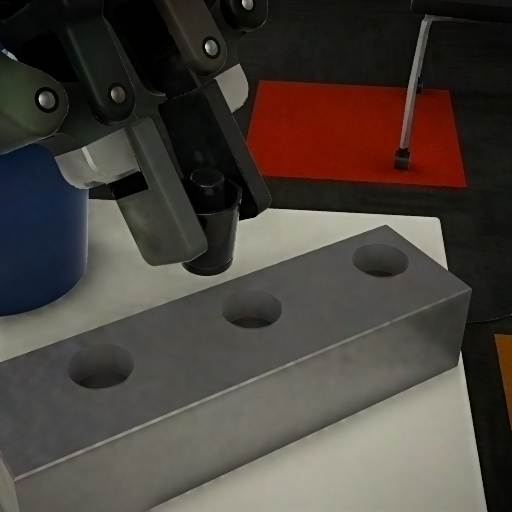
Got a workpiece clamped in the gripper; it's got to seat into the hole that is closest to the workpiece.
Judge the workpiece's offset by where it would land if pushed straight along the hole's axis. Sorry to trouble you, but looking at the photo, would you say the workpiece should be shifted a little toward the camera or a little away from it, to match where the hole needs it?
away
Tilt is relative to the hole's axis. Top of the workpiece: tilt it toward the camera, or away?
Away
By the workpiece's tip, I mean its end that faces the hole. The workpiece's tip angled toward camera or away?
away
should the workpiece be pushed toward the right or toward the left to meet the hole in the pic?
toward the right
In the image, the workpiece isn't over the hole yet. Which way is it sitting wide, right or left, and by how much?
Left, 12.8 mm
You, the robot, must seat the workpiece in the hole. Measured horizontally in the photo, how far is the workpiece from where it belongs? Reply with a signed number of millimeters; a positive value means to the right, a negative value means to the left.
-12.8 mm
